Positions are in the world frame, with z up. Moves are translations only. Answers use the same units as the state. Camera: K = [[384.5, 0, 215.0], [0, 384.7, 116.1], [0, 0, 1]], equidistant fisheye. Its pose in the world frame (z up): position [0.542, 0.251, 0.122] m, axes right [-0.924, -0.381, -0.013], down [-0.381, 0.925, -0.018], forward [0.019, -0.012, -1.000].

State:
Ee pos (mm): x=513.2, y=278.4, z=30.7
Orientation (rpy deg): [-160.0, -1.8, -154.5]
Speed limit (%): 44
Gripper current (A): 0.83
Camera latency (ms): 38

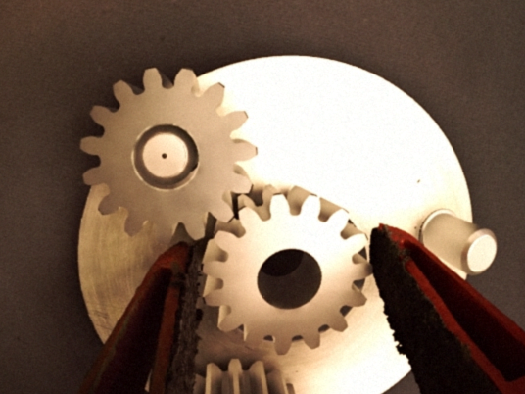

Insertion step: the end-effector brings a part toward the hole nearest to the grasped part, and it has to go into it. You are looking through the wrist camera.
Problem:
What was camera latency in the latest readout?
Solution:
38 ms

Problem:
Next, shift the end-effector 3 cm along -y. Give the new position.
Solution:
x=513.2, y=248.4, z=30.7

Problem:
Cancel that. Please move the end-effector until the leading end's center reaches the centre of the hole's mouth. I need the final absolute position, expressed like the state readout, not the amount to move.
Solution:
x=505.0, y=285.1, z=27.2
